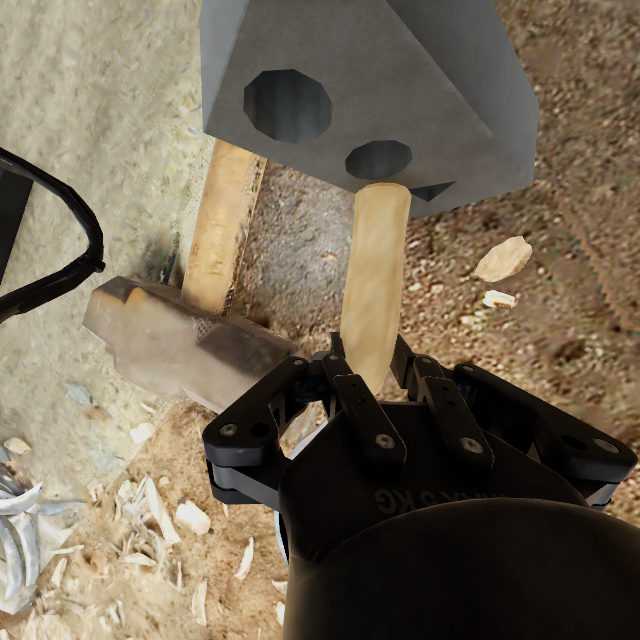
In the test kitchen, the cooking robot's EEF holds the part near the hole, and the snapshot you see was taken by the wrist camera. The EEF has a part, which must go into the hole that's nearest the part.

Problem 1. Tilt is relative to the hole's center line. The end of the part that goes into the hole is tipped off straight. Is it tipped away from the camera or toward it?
toward

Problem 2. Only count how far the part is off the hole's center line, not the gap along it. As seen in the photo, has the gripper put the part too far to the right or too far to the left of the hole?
It has put it too far to the right.

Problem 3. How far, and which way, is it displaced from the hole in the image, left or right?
3.6 mm right

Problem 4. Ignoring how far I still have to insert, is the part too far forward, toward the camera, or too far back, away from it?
It's too far back.

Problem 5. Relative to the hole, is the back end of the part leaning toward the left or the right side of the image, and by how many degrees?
Toward the left side, 5 degrees

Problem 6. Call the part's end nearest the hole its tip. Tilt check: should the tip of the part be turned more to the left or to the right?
left
